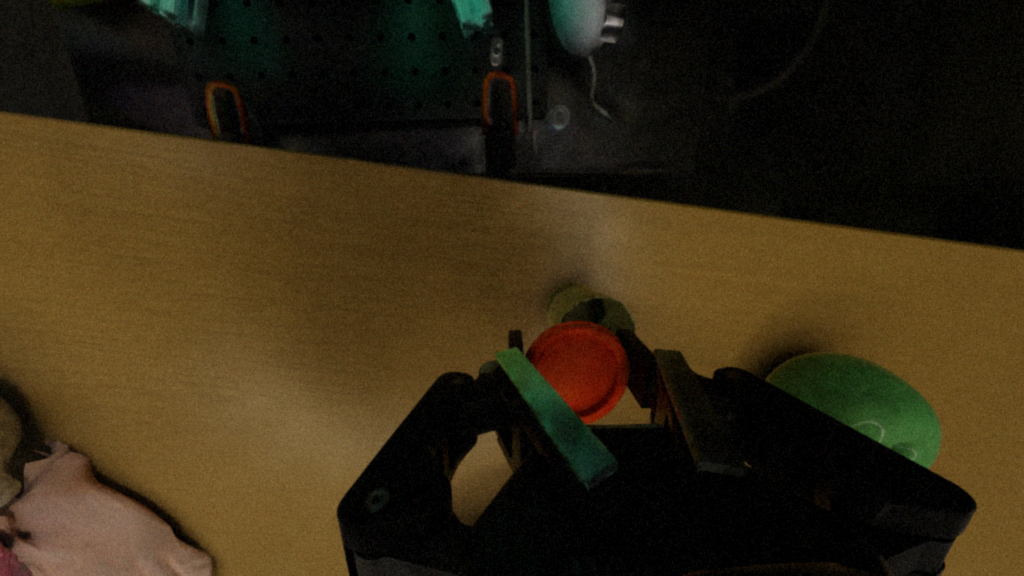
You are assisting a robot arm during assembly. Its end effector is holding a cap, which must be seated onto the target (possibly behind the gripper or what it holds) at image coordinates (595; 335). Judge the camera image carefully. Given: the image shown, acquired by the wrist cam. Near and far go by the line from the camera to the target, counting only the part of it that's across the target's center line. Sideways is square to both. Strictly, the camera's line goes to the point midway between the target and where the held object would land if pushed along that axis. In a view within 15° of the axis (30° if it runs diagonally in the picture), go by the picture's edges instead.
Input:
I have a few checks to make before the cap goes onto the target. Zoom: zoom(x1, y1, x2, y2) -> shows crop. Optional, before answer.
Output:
zoom(470, 240, 690, 460)
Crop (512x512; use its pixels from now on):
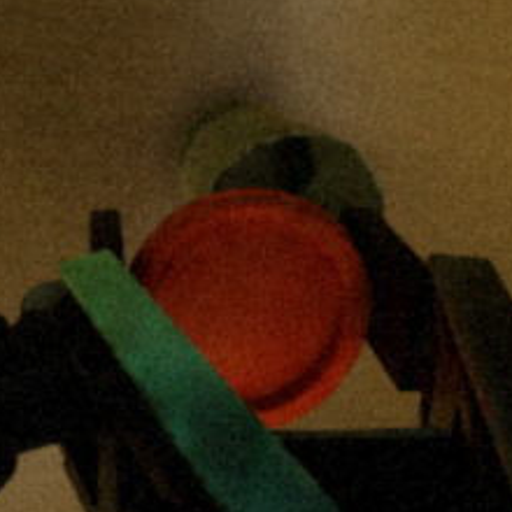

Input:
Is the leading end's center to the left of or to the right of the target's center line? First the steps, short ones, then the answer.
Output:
Leading end at (242, 305), target at (292, 223)
Gap along the axis ≈ 24.7 mm
Pushed straight on, it lands at (219, 255)
Its miss has a component of 79.5 px to the left
Scale that way ≈ 4.14 px/mm
Offset = 79.5 / 4.14 = 19.2 mm
So: Left

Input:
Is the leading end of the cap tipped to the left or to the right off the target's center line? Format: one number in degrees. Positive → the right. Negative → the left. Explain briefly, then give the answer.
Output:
Leading end at (242, 305)
10 mm back along its center line: (254, 327)
If it were straight, that would be at (254, 330)
The difference has a component of 2.0 px to the right
At about 5.06 px/mm, that's 2.0 / 5.06 = 0.4 mm
Its back end leans asin(0.4 / 10) = 2° that way, so its leading end points to the left
So: -2
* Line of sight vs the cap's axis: 28°
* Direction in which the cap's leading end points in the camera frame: [-0.05, -0.18, 0.98]
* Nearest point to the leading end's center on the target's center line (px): (328, 268)
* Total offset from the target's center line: 19.4 mm
